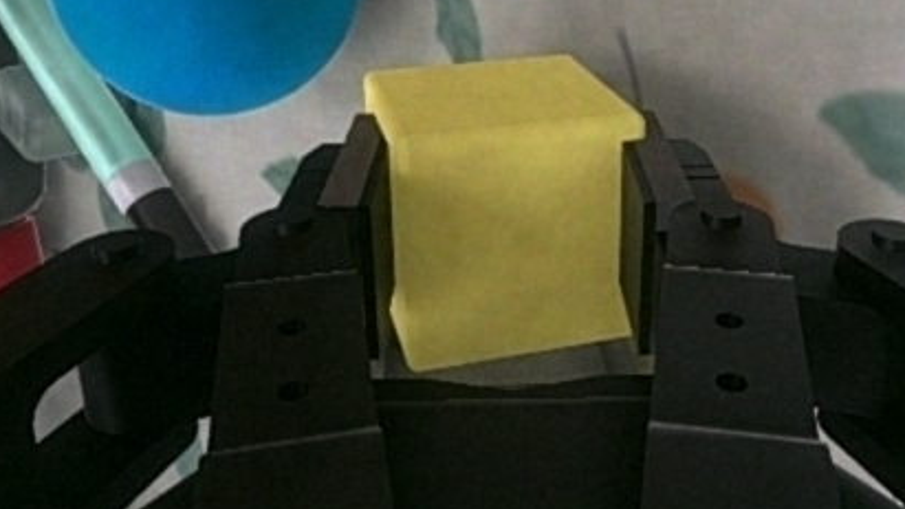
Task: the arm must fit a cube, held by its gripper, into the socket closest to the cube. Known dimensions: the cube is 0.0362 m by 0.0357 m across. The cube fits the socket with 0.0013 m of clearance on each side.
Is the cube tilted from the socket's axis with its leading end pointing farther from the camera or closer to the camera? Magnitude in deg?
2 degrees farther
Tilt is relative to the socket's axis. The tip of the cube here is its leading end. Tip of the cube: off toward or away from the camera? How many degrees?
Away, 2°
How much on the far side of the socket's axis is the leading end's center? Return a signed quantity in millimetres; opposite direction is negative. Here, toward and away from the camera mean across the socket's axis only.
4.6
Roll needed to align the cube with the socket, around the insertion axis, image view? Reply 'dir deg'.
cw 12
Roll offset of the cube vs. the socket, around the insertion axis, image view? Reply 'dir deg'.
ccw 12
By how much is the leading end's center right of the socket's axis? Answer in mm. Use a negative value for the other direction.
0.2
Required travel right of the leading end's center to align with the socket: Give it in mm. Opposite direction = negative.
-0.2
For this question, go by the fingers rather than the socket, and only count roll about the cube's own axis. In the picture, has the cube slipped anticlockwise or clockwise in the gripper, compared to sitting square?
anticlockwise
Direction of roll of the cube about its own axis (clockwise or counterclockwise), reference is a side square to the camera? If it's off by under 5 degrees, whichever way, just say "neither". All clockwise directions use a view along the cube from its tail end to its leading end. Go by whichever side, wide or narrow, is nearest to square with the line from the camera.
Counterclockwise
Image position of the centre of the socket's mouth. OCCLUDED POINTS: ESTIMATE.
(498, 320)
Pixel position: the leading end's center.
(499, 299)
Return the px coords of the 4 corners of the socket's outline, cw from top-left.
(383, 273), (599, 265), (641, 379), (368, 391)
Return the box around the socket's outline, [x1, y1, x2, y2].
[368, 265, 641, 391]
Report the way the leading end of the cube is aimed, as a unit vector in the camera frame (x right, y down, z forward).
[0.01, 0.95, 0.30]
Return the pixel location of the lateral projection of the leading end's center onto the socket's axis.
(498, 312)
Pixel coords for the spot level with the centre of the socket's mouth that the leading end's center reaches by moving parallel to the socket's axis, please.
(499, 306)
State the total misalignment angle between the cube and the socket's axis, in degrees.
2
